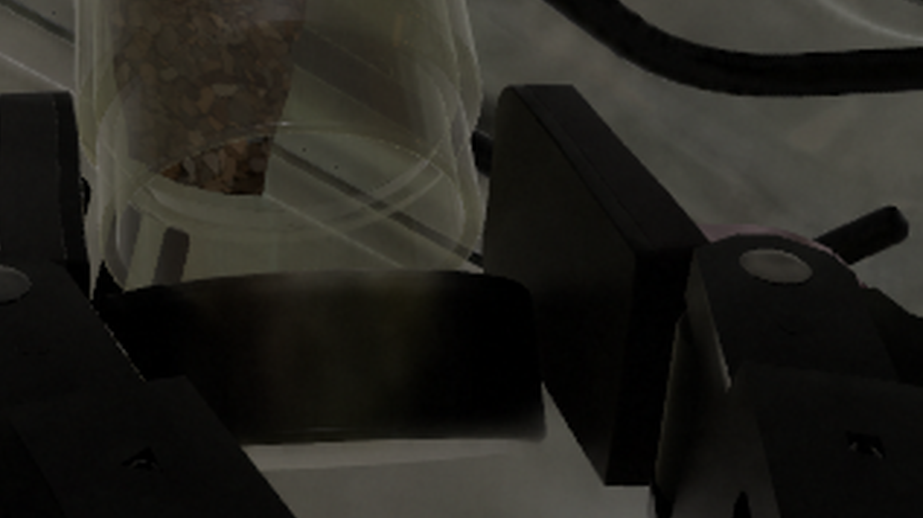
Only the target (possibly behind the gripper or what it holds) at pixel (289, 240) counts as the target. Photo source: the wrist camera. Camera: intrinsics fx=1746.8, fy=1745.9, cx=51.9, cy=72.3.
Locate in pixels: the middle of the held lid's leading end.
[291, 305]
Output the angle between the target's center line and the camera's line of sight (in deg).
57°
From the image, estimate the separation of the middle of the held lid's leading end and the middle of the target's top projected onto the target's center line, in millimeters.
10.1 mm
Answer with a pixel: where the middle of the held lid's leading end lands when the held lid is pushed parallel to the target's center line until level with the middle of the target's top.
[283, 216]
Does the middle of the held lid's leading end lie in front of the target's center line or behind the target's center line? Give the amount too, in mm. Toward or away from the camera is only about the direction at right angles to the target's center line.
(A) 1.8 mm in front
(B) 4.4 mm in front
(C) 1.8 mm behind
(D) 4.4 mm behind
B
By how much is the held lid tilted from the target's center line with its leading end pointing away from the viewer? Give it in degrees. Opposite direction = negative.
-23
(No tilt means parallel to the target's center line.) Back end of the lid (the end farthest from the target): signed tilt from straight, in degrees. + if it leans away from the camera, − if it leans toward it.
23°
